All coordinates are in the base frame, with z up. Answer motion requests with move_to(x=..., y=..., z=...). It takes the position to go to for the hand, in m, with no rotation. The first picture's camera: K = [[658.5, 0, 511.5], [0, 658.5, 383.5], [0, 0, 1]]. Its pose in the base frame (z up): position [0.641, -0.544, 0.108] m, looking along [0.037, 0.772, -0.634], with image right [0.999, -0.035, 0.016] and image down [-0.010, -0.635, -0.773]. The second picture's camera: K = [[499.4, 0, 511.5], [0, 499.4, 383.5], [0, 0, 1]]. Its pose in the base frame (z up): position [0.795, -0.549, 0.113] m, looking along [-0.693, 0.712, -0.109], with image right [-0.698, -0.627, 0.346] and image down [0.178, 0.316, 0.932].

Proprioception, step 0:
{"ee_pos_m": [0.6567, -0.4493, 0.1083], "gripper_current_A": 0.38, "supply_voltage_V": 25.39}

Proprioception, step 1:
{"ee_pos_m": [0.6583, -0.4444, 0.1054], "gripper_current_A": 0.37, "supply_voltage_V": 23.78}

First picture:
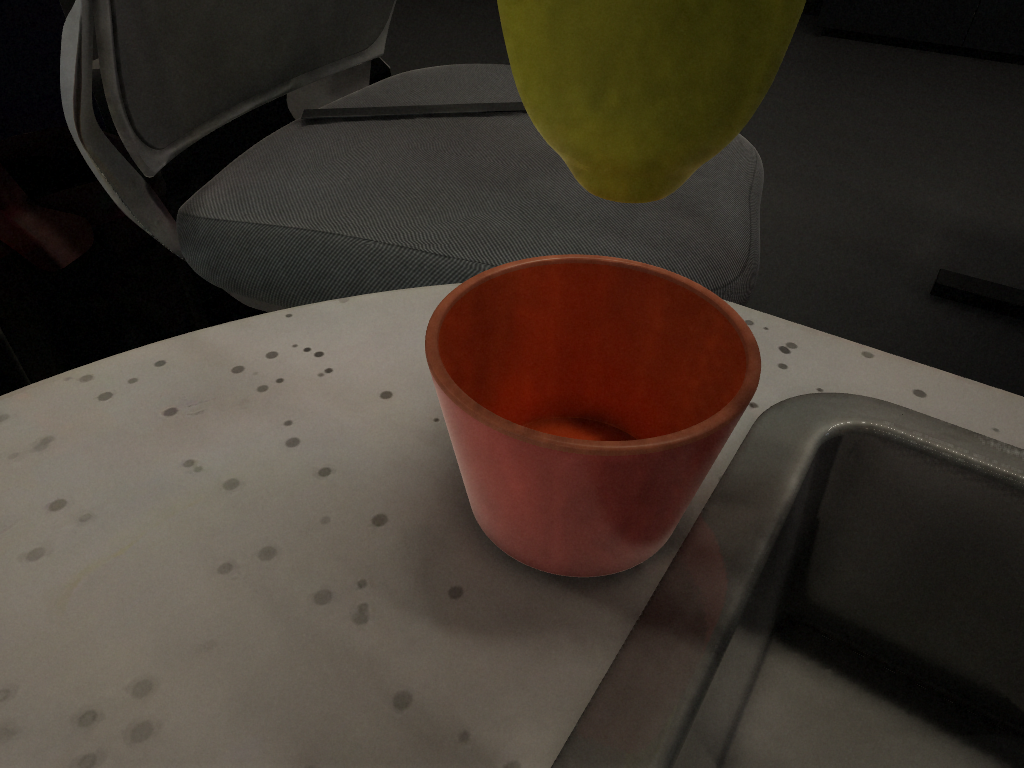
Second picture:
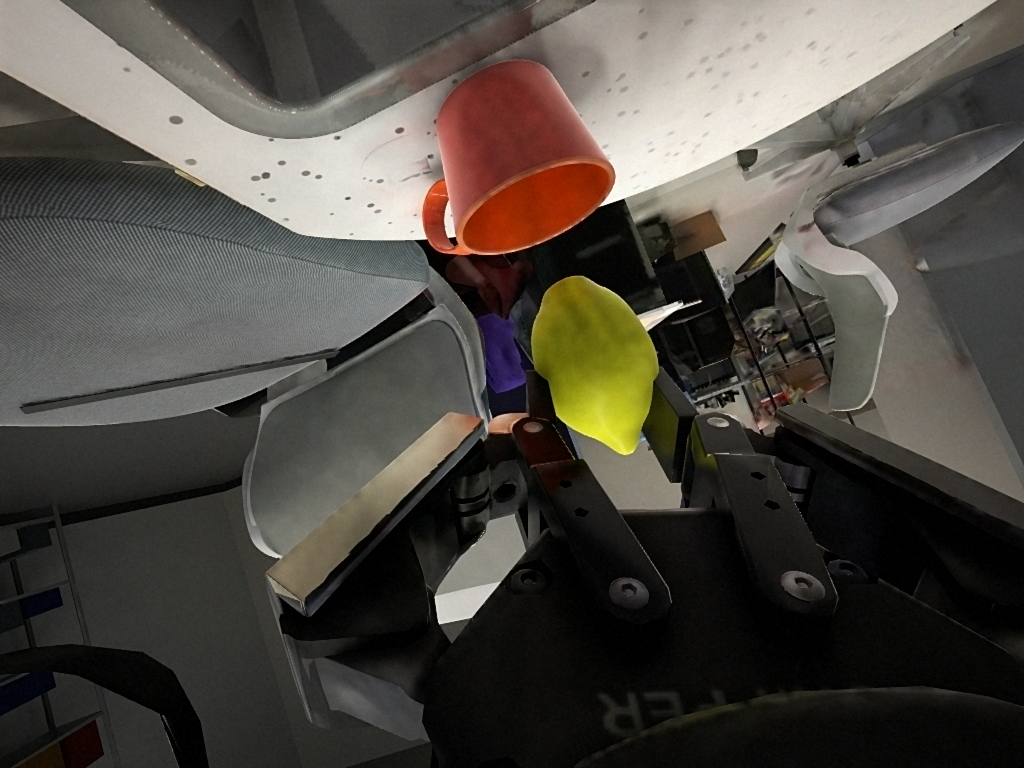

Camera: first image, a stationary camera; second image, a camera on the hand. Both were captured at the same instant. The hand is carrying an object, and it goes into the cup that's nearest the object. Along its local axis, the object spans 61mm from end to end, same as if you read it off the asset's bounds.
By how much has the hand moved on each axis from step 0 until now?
[0.0016, 0.0049, -0.0029]

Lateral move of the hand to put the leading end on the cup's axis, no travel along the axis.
move_to(x=0.6553, y=-0.4419, z=0.1054)
